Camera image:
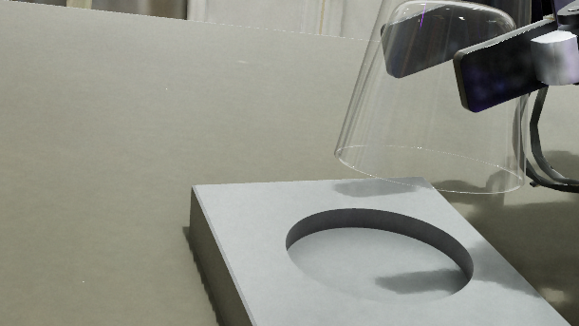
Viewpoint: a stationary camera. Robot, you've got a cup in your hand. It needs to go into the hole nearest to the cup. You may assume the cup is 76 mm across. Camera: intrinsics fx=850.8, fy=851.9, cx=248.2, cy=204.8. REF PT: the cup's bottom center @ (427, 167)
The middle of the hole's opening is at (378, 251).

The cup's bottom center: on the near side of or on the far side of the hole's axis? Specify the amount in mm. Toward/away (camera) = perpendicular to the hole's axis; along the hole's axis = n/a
6.5 mm to the far side

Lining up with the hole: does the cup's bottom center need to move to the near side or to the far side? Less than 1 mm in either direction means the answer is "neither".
near side

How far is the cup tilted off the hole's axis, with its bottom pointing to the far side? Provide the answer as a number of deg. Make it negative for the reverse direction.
-11

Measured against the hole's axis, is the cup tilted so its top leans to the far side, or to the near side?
far side

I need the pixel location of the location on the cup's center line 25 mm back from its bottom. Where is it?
(438, 105)

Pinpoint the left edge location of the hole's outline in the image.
(287, 234)

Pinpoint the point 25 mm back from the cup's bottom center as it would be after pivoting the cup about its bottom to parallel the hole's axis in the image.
(438, 108)

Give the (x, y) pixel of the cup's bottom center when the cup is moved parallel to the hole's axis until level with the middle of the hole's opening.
(412, 249)
